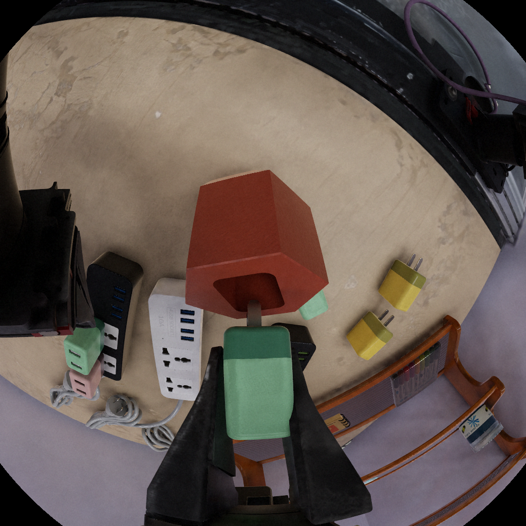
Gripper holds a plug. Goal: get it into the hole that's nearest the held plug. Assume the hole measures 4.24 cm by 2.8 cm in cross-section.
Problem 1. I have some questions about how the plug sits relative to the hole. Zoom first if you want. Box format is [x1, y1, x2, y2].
[120, 230, 380, 490]
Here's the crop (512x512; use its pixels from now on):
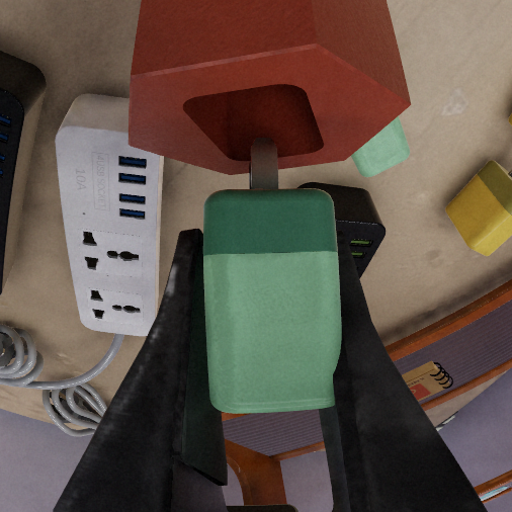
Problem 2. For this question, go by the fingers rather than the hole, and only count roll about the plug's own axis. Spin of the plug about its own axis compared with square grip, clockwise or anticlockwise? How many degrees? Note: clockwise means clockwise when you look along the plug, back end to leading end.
7° clockwise
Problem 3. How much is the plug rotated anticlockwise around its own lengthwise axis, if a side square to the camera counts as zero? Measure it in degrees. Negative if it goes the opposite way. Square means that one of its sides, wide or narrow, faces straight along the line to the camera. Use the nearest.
-4
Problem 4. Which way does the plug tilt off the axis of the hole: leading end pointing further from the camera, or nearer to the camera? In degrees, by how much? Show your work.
If it were straight, the plug would be seen about 68° from end-on
It's seen about 69° from end-on
Its back end leans 69 - 68 = 1° further from the camera, so its leading end points nearer to the camera
Answer: 1° nearer
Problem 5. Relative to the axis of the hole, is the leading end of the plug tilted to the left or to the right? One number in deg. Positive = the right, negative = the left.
1
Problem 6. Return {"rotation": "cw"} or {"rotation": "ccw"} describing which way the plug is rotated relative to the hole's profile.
{"rotation": "cw"}
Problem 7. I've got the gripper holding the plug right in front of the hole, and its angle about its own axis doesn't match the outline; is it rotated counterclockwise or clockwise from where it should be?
It's rotated 18° clockwise from where it should be.
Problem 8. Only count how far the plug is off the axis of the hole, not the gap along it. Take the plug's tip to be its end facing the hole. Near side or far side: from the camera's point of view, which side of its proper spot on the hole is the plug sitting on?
Far side
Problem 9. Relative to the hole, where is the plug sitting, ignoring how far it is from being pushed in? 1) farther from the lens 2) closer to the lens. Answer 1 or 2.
1
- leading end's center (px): (261, 147)
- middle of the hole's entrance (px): (260, 129)
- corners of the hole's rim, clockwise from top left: (173, 100), (301, 80), (326, 151), (232, 163)
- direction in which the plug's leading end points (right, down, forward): [-0.05, -0.86, 0.52]
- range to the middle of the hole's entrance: 11.2 cm
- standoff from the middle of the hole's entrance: 2.9 mm
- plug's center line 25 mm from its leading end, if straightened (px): (266, 244)
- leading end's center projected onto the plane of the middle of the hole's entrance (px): (261, 136)
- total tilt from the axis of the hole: 1°
